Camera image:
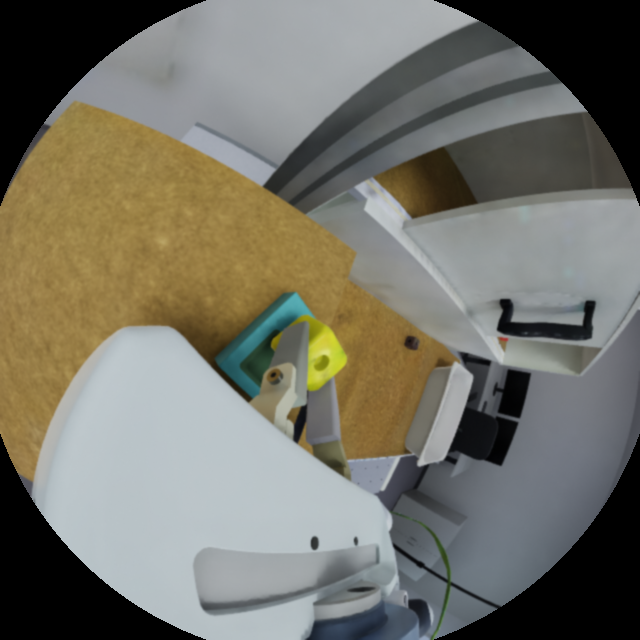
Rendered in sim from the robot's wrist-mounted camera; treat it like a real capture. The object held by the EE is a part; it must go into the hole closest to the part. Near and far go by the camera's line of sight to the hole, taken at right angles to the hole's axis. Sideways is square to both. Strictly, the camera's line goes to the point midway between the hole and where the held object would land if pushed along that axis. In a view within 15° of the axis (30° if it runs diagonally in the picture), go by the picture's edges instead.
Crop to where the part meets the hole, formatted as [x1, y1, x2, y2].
[220, 250, 390, 420]
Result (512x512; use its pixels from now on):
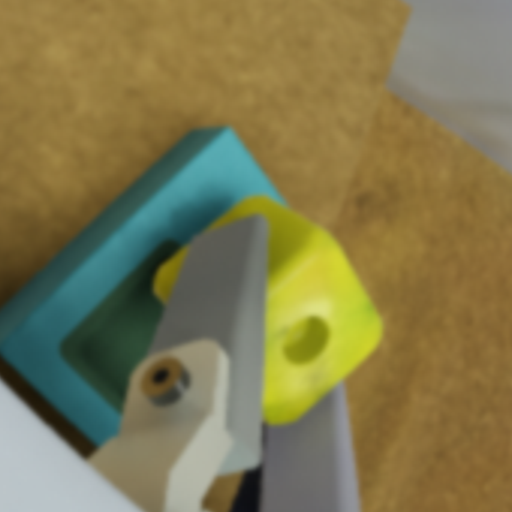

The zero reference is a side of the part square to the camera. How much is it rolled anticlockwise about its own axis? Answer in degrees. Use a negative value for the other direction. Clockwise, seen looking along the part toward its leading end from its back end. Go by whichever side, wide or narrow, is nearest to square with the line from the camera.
-11

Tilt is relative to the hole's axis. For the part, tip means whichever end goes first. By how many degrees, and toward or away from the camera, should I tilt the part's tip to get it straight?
6 degrees, away from the camera.

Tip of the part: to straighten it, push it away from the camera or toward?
Away

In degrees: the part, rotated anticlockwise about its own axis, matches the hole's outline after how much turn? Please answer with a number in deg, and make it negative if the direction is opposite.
1

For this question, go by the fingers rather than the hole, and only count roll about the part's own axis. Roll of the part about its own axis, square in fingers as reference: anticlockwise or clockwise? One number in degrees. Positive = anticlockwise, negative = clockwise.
2

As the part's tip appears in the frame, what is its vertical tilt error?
Tip tilted up

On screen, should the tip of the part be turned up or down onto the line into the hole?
down

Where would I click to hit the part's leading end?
(233, 279)

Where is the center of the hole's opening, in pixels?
(164, 346)

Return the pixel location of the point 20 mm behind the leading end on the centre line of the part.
(270, 310)

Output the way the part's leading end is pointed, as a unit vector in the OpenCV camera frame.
[-0.52, -0.30, 0.80]

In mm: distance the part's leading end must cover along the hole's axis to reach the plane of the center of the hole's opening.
21.7 mm

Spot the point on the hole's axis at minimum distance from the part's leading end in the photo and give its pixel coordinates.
(194, 366)

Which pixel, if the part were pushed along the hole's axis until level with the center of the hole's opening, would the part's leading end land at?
(199, 267)

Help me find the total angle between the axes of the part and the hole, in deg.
13
